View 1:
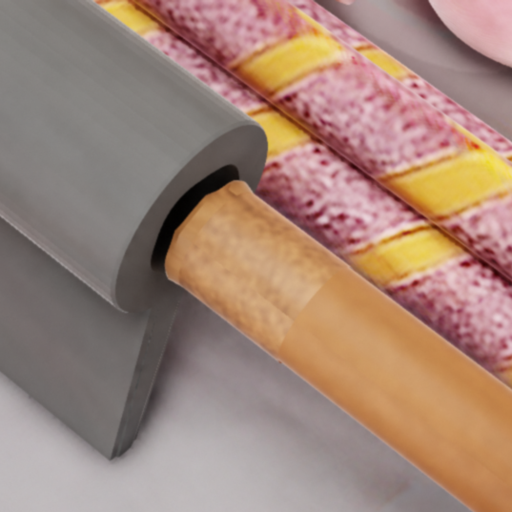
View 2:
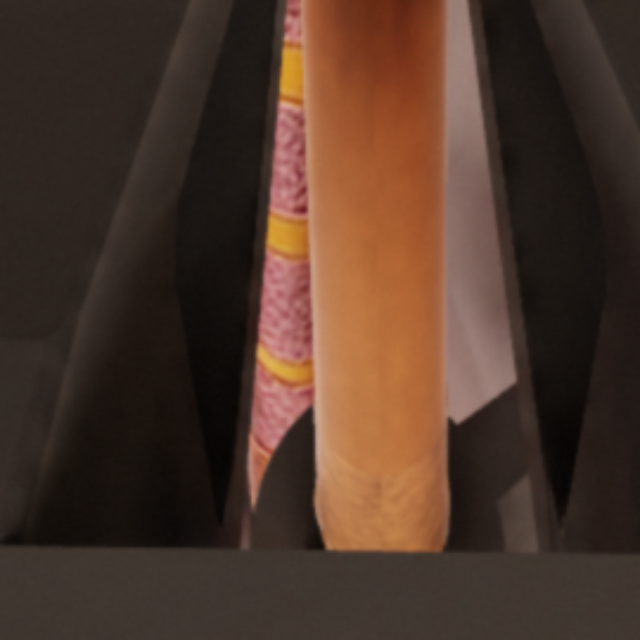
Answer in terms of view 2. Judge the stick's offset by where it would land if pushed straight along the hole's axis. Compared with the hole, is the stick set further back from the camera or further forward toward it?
Further back
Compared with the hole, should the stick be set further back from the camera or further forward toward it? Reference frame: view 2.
Further forward
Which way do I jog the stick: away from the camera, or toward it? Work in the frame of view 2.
toward
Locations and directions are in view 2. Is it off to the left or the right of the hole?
right
